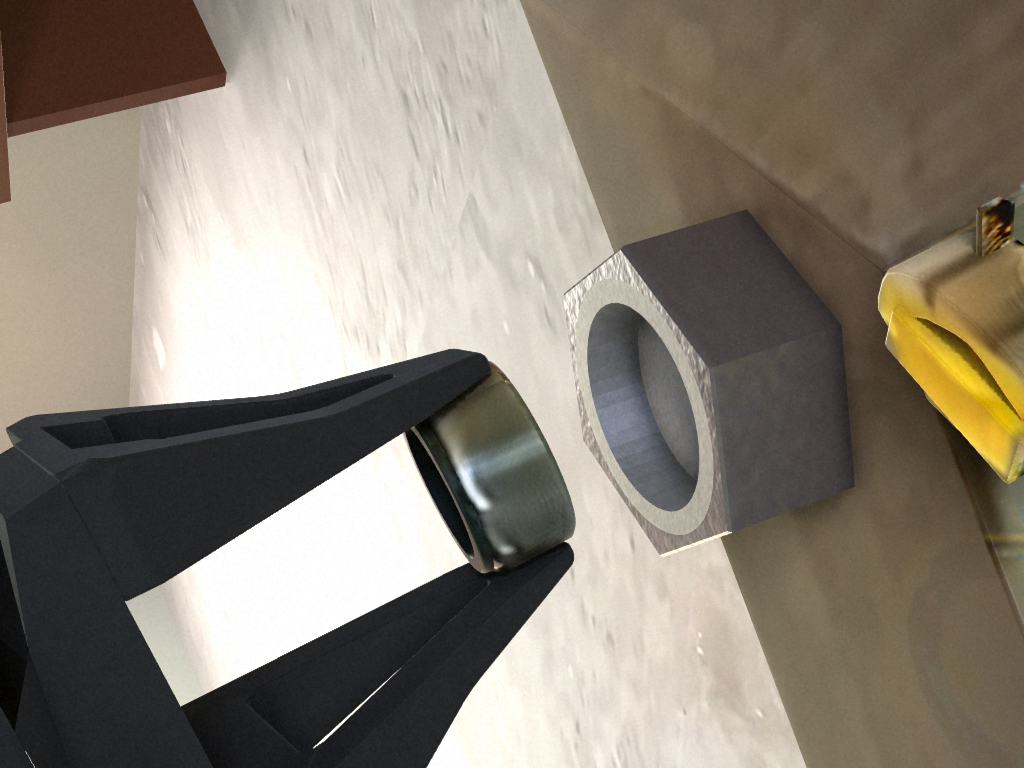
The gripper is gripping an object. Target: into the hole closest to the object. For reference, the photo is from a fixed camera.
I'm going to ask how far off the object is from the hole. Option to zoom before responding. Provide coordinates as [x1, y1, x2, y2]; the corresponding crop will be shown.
[340, 210, 790, 660]
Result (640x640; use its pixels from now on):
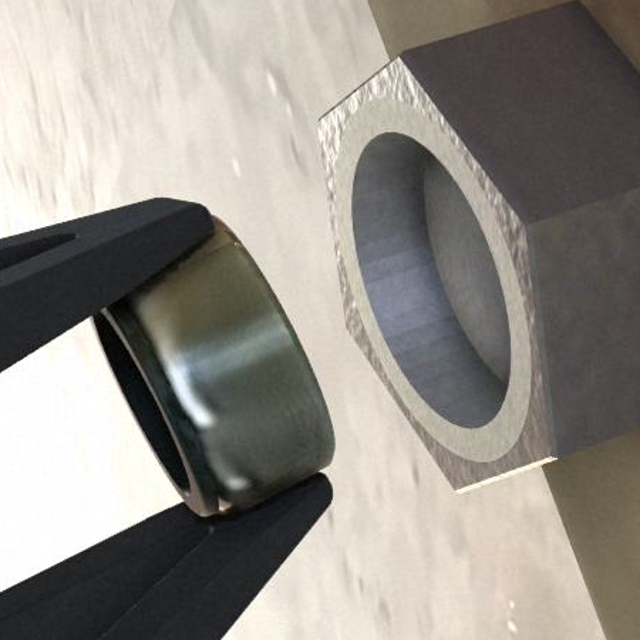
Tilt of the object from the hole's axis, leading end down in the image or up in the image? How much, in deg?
Up, 9°
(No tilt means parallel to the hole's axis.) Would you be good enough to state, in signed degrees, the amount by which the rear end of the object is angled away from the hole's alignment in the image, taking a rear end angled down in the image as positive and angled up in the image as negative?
+9°
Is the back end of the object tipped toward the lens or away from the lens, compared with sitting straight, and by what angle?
Away from the lens, 11°
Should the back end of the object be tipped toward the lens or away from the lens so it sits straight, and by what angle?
Toward the lens, 11°
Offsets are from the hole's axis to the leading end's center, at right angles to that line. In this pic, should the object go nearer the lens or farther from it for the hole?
Nearer
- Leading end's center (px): (269,335)
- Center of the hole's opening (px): (427,281)
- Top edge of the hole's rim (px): (378,134)
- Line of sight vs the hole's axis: 65°
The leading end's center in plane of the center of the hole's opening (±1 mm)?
No
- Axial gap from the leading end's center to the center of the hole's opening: 17.8 mm
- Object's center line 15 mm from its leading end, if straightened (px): (160,371)
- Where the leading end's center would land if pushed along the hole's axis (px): (393,293)
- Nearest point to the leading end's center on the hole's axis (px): (299,324)
